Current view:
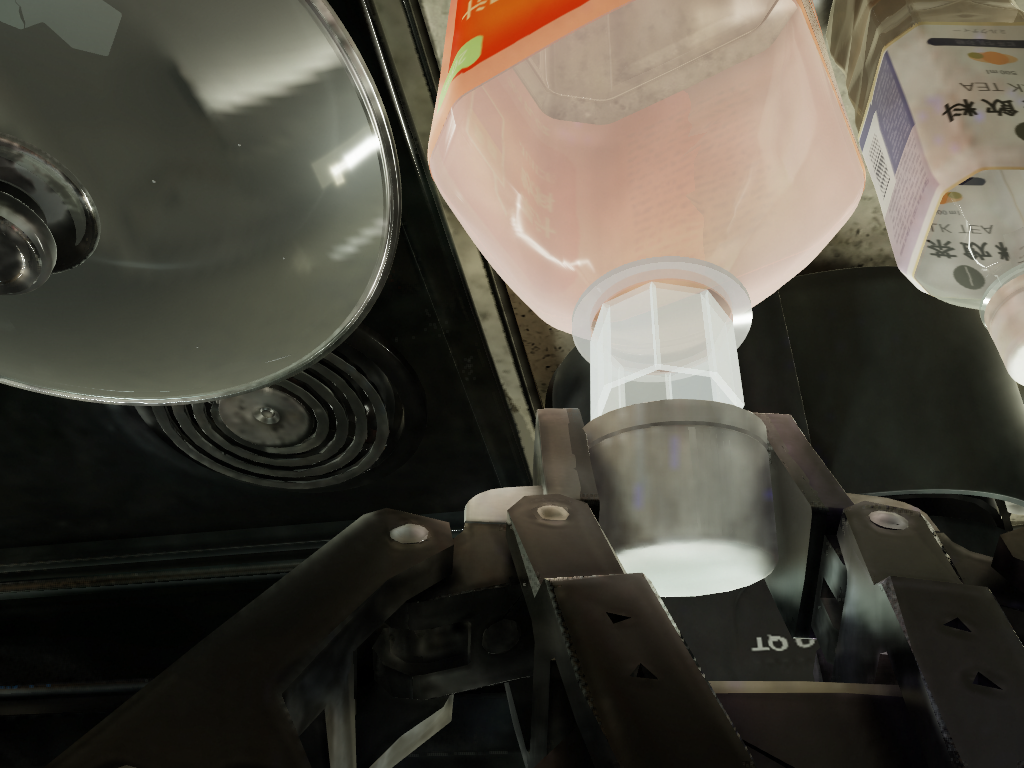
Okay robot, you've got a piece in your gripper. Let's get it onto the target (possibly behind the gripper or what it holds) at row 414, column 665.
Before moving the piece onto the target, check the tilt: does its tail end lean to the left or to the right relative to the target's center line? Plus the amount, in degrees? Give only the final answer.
0°
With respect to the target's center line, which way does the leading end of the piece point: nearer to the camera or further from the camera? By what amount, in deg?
13° nearer
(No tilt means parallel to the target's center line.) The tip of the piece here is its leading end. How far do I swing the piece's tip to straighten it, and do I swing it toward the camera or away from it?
13°, away from the camera
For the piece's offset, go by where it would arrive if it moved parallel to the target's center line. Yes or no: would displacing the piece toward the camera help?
No
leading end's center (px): (669, 438)
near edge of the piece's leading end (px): (665, 394)
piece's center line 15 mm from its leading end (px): (676, 522)
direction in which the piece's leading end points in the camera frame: [0.00, -0.88, 0.48]
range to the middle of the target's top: 17.0 cm
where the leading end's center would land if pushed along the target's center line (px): (666, 407)
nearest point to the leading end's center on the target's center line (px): (667, 445)
